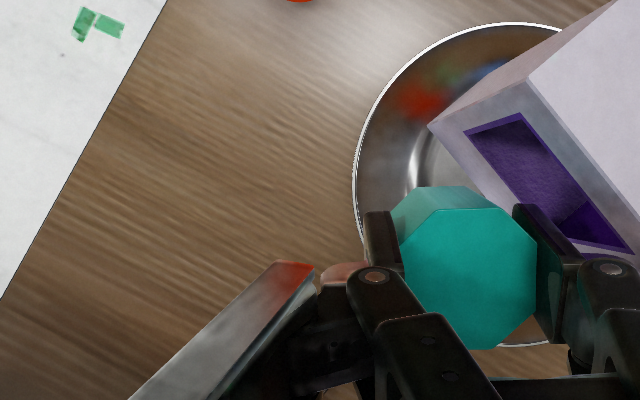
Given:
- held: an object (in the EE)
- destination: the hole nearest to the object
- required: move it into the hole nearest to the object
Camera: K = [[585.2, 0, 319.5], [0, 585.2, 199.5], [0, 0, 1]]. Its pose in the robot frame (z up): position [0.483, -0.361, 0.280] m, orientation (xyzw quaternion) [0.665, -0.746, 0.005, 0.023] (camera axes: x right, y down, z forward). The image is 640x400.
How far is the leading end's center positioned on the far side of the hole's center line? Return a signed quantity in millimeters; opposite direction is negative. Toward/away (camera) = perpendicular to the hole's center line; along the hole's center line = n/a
0.1

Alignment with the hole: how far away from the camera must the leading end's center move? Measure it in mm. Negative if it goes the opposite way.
-0.1

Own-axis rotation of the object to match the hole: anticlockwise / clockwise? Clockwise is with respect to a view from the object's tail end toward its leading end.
anticlockwise

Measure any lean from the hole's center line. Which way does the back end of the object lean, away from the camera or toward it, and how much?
Away from the camera, 10 degrees.

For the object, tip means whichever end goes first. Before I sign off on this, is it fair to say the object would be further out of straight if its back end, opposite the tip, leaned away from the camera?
Yes

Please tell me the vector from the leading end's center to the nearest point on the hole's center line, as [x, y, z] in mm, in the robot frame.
[-0.4, -0.2, 0.3]

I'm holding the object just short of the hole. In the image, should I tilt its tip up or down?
Down

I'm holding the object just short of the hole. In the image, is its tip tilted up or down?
Up

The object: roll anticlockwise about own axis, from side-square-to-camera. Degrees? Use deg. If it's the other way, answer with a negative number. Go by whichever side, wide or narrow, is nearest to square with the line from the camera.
-18

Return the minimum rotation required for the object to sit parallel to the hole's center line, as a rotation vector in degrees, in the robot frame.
[7, 5, -6]

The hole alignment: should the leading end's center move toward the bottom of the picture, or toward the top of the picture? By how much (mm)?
0.5 mm down

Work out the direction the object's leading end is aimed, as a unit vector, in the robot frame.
[0.63, -0.76, 0.15]
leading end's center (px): (500,213)
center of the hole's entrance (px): (537,184)
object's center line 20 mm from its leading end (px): (449,262)
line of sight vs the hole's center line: 73°
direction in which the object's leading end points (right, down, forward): [0.69, -0.71, -0.13]
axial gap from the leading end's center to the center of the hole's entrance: 13.1 mm
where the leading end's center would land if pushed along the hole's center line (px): (535,183)
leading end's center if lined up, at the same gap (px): (501,214)
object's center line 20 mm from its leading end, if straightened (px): (446,259)
